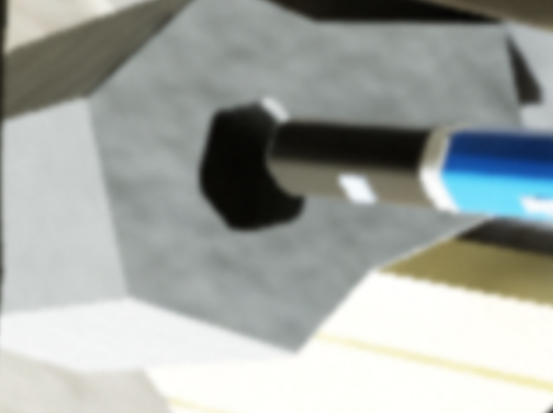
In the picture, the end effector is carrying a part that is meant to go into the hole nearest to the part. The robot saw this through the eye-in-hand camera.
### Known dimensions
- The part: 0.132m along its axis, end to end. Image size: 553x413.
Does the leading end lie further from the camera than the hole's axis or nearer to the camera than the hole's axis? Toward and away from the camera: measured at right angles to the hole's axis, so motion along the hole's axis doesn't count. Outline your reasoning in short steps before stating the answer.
Leading end at (289, 153), hole at (256, 166)
Gap along the axis ≈ 9.2 mm
Pushed straight in, it lands at (242, 163)
Its miss has a component of 13.5 px nearer to the camera
Scale that way ≈ 8.71 px/mm
Offset = 13.5 / 8.71 = 1.5 mm
Answer: nearer
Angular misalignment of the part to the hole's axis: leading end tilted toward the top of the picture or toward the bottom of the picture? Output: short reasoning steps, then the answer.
Leading end at (289, 153)
30 mm back along its center line: (508, 170)
If it were straight, that would be at (469, 115)
The difference has a component of 62.7 px toward the bottom of the picture
At about 11.58 px/mm, that's 62.7 / 11.58 = 5.4 mm
Its tail end leans asin(5.4 / 30) = 10° that way, so its leading end points toward the top of the picture
Answer: up
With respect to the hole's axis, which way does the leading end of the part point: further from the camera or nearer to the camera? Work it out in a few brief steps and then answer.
Leading end at (289, 153)
30 mm back along its center line: (508, 170)
If it were straight, that would be at (469, 115)
The difference has a component of 30.5 px further from the camera
At about 9.28 px/mm, that's 30.5 / 9.28 = 3.3 mm
Its tail end leans asin(3.3 / 30) = 6° that way, so its leading end points nearer to the camera
Answer: nearer
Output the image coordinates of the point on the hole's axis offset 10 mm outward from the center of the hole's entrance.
(308, 155)
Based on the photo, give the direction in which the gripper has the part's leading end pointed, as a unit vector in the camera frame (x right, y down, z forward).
[-0.73, -0.03, 0.68]
